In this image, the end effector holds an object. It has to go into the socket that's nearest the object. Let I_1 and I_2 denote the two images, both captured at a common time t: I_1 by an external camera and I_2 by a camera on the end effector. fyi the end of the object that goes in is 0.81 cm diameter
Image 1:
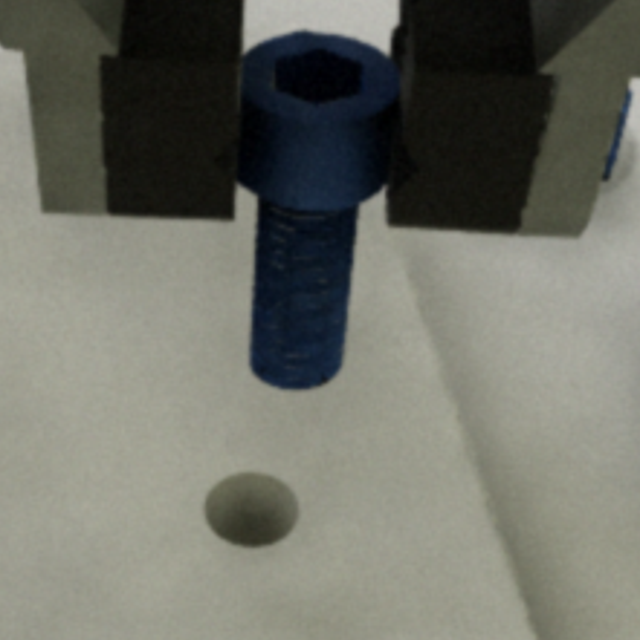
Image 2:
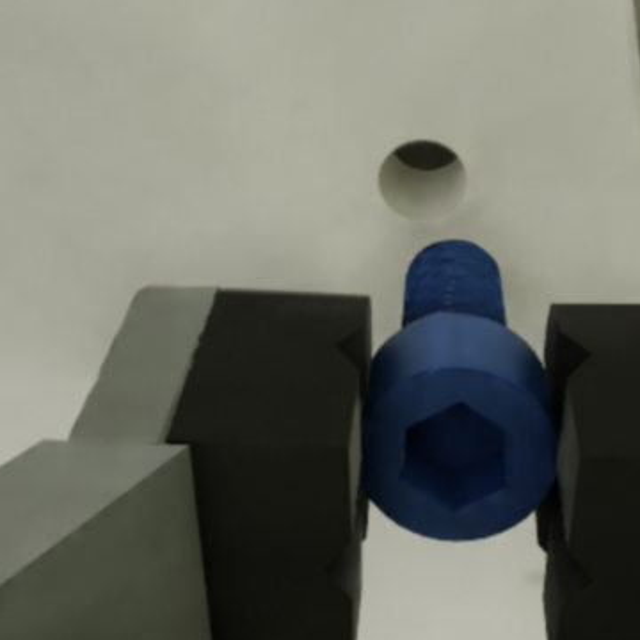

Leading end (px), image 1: (295, 360)
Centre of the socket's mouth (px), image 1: (251, 508)
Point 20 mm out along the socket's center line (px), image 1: (257, 368)
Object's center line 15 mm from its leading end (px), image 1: (306, 218)
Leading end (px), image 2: (453, 280)
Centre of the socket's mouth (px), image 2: (422, 182)
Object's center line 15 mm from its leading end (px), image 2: (454, 360)
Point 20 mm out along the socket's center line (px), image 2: (415, 275)
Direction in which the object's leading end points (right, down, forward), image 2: [0.04, -0.36, 0.93]
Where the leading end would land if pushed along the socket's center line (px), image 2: (454, 181)
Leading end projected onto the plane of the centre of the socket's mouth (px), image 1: (285, 507)

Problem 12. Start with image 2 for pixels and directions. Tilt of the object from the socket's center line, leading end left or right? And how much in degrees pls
Left, 1 degree

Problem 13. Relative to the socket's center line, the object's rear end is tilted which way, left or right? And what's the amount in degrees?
Right, 1 degree

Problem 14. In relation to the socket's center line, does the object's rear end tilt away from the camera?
No

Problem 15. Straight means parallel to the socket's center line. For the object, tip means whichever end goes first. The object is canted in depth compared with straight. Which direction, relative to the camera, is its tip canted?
Away from the camera

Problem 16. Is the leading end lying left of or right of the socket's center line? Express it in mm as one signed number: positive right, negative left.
3

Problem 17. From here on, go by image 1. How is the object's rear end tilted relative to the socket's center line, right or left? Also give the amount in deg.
Right, 1 degree

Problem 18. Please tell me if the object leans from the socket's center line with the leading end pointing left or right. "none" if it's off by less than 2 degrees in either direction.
none
